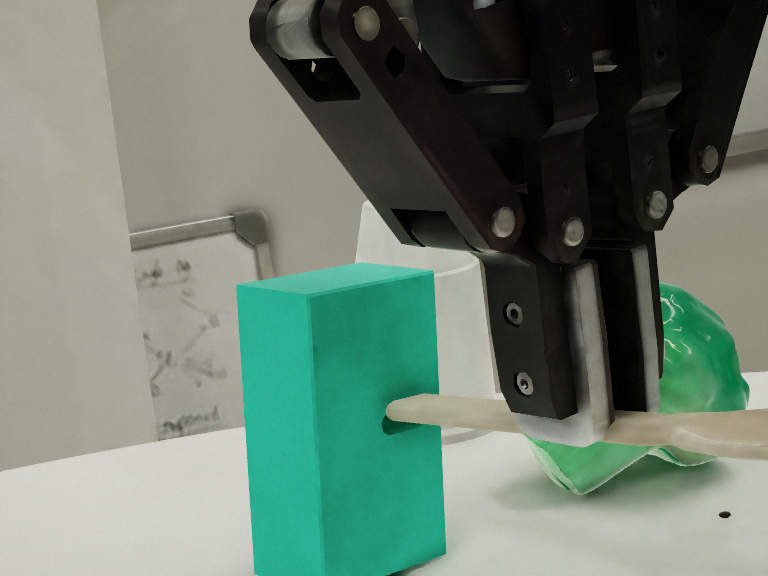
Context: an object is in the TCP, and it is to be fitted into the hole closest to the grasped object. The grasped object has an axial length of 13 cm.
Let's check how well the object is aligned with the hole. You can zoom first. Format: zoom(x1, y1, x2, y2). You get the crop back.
zoom(330, 260, 560, 490)
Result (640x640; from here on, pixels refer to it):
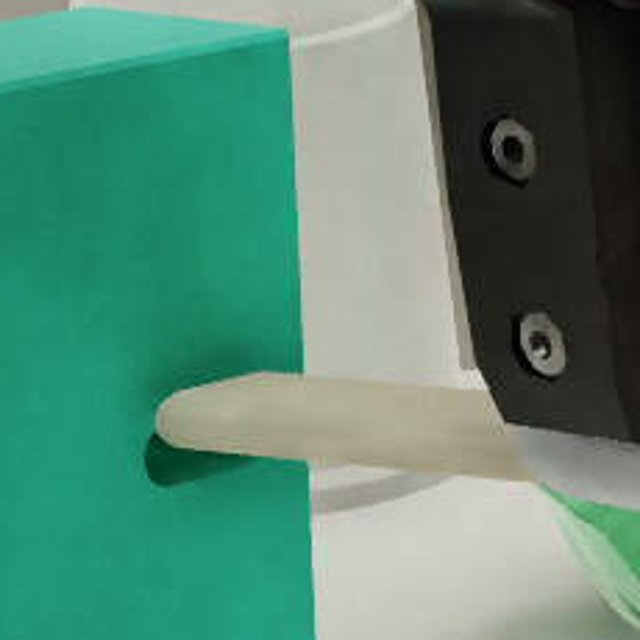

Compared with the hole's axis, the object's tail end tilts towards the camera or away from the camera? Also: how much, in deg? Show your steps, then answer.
If it were straight, the object would be seen about 45° from end-on
It's seen about 41° from end-on
Its tail end leans 45 - 41 = 4° towards the camera, so its leading end points away from the camera
So: 4 deg towards

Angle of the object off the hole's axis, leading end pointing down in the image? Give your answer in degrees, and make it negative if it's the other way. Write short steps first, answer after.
Leading end at (213, 408)
30 mm back along its center line: (465, 428)
If it were straight, that would be at (477, 461)
The difference has a component of 30.6 px up in the image
At about 12.85 px/mm, that's 30.6 / 12.85 = 2.4 mm
Its tail end leans asin(2.4 / 30) = 5° that way, so its leading end points down in the image
So: 5

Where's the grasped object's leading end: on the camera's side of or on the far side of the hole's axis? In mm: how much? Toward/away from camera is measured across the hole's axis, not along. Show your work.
Leading end at (213, 408), hole at (208, 444)
Gap along the axis ≈ 2.1 mm
Pushed straight in, it lands at (195, 405)
Its miss has a component of 20.5 px towards the camera
Scale that way ≈ 8.57 px/mm
Offset = 20.5 / 8.57 = 2.4 mm
So: 2.4 mm to the camera's side

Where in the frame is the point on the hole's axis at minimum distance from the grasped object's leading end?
(226, 447)
